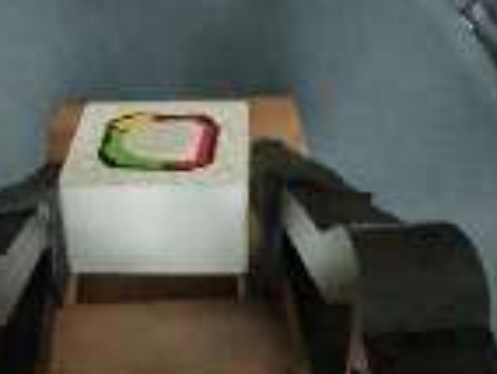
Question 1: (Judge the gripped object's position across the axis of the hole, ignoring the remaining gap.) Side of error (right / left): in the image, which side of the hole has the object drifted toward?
Right
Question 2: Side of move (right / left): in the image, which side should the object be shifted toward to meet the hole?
Left
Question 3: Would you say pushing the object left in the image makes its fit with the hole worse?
No
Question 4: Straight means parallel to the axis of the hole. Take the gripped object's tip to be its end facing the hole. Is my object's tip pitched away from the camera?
No.
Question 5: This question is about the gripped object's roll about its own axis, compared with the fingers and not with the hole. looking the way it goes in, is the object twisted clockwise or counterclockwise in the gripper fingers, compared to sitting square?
clockwise
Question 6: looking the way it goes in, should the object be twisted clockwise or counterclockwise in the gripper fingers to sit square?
counterclockwise
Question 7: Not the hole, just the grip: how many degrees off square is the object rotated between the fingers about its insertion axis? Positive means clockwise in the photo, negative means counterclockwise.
6°
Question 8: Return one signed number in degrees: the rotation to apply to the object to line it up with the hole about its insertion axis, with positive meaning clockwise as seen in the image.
-5
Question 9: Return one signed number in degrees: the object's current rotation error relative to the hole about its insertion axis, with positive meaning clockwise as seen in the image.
5
